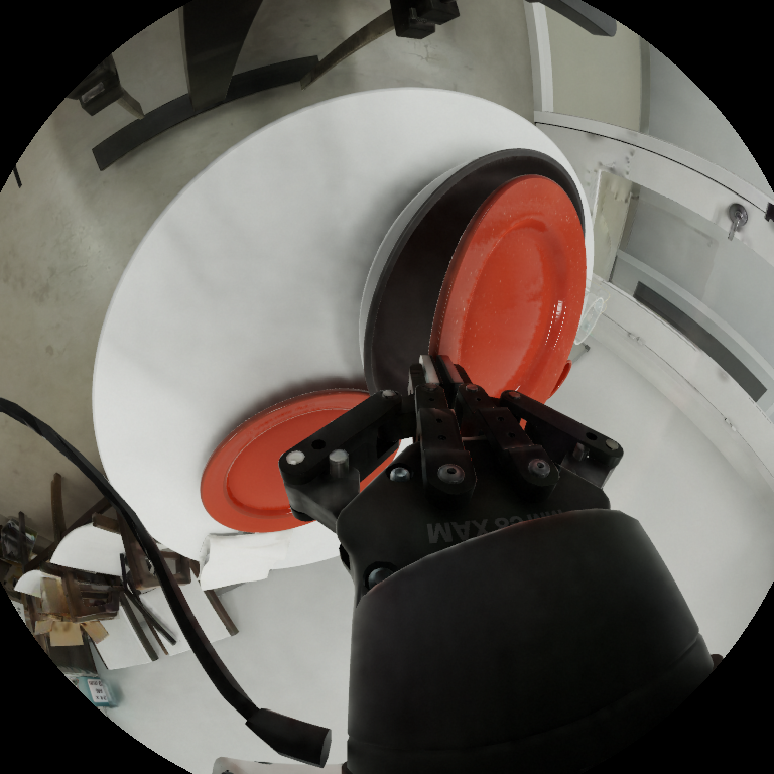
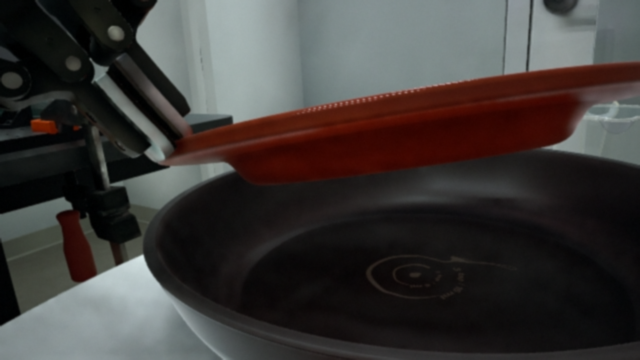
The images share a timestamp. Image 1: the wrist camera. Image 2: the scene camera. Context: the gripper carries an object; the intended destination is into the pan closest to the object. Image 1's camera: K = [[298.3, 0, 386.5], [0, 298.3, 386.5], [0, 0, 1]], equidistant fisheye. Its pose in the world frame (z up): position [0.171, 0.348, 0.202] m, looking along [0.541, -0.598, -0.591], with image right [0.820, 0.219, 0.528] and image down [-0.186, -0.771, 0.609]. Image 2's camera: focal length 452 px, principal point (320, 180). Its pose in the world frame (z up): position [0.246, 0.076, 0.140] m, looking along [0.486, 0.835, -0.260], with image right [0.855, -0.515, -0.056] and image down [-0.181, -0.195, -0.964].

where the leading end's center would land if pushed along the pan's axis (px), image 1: (498, 311)

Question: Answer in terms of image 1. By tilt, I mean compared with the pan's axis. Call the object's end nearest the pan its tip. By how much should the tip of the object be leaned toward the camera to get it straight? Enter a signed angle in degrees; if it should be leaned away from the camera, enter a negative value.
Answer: 2°

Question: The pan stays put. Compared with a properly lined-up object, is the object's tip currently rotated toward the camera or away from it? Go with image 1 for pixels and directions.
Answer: The tip is rotated 2° away from the camera.
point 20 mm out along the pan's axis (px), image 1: (521, 322)
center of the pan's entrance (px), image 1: (506, 312)

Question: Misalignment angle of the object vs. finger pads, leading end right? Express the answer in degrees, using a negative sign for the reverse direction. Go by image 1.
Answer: -35

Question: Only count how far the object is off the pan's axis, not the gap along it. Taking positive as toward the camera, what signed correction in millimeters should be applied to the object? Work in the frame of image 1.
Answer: -14.7 mm

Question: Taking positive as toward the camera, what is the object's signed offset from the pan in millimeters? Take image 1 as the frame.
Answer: +14.7 mm
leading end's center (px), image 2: (399, 164)

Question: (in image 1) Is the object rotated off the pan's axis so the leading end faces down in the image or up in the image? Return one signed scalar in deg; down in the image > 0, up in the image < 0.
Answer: 13
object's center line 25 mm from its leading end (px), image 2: (393, 120)
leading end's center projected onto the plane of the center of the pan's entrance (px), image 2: (400, 198)
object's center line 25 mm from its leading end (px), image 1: (537, 330)
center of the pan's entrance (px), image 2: (421, 193)
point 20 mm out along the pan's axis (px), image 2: (421, 161)
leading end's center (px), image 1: (514, 321)

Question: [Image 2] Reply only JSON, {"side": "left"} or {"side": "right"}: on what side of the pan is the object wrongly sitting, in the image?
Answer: {"side": "left"}

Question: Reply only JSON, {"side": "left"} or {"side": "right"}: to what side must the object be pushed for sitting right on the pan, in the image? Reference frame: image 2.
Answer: {"side": "right"}
